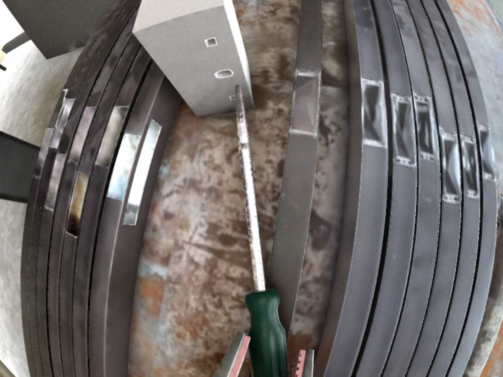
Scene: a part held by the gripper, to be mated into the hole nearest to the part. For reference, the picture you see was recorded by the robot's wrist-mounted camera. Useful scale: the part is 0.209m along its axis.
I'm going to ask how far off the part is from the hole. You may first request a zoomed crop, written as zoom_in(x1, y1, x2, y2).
zoom_in(180, 30, 280, 130)
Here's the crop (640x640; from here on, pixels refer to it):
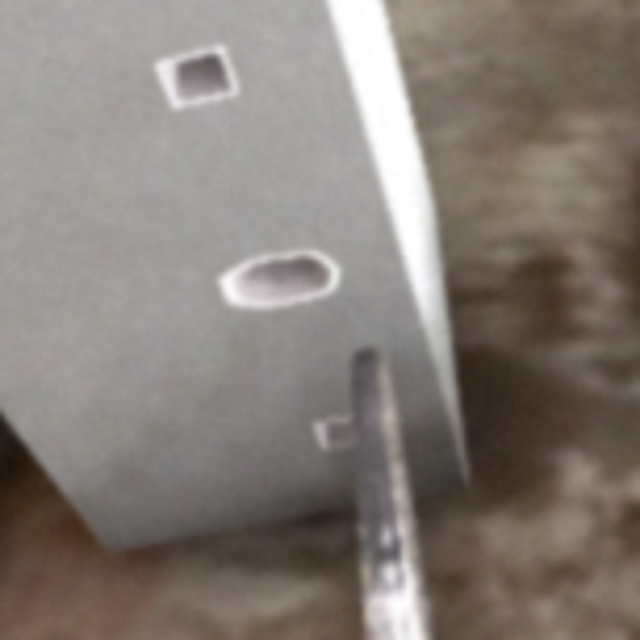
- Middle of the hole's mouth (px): [281, 280]
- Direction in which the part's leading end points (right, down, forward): [-0.11, -0.97, 0.22]
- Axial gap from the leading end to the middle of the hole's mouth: 0.009 m
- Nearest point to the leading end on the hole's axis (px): [285, 344]
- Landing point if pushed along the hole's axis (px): [362, 286]

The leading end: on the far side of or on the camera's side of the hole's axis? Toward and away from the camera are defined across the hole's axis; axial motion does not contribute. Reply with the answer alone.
Far side

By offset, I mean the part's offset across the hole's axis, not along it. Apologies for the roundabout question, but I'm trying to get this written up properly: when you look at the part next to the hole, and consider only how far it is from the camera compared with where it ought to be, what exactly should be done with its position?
Move it closer to the camera

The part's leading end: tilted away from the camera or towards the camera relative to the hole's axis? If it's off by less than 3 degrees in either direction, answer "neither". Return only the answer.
neither

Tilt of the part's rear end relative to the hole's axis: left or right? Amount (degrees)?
Right, 0.6 degrees
